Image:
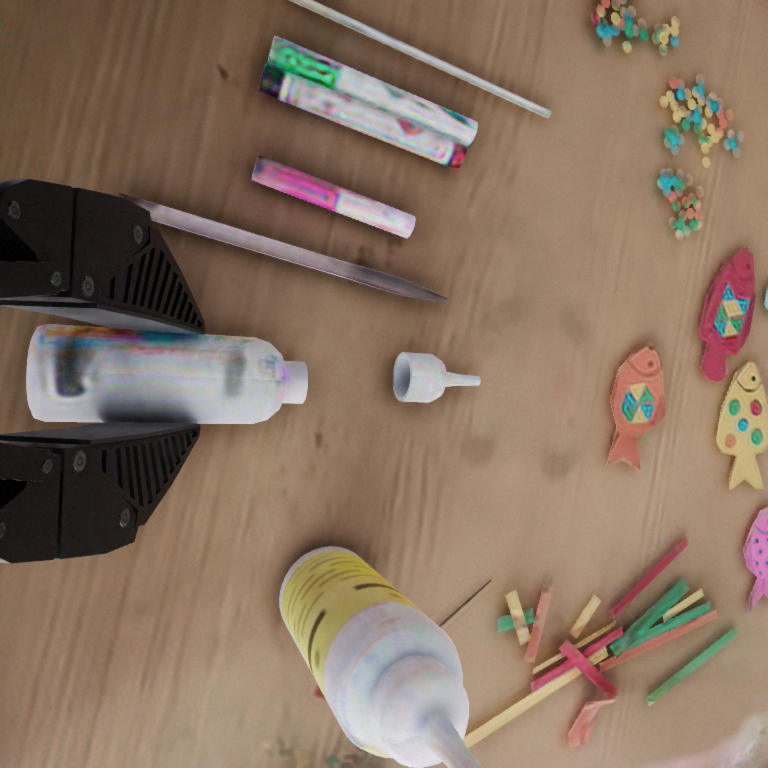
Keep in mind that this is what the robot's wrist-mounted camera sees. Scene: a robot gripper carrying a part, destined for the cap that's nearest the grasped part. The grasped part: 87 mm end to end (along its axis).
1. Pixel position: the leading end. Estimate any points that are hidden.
(302, 382)

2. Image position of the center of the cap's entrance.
(401, 376)

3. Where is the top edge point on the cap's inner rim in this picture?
(403, 355)

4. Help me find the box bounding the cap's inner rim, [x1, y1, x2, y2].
[393, 355, 410, 397]

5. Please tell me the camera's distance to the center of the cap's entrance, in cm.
24.0 cm

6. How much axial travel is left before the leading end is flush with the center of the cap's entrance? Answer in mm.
41.4 mm

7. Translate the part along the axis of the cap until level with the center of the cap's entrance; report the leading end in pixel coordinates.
(405, 387)

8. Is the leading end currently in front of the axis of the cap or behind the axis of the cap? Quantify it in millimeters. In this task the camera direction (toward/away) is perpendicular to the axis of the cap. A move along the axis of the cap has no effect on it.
4.1 mm in front

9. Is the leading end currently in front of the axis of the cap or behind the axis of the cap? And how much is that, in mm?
4.1 mm in front

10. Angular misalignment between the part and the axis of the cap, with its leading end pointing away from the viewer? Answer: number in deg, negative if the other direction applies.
1
